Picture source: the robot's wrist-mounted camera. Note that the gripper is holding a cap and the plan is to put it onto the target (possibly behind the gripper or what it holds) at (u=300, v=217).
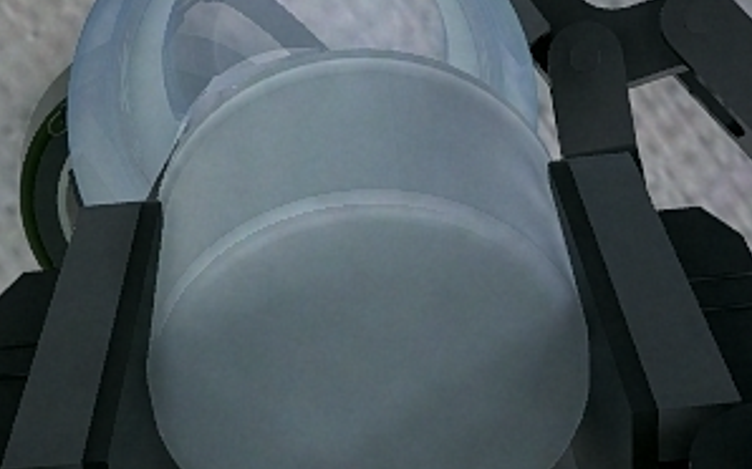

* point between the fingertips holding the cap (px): (368, 315)
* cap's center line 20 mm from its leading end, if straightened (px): (368, 293)
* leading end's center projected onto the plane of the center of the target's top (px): (357, 217)
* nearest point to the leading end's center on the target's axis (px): (299, 234)

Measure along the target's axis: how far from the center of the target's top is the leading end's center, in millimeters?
Can't tell exactly from nearly end-on: about 2 to 16 mm. A side view would settle it.

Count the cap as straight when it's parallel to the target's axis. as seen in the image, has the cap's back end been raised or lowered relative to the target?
it's been lowered.

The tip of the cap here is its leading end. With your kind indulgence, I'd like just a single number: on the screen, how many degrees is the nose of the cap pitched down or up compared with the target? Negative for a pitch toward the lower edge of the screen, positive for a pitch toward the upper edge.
+19.8°
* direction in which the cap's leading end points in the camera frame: [-0.03, -0.56, 0.83]
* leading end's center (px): (360, 235)
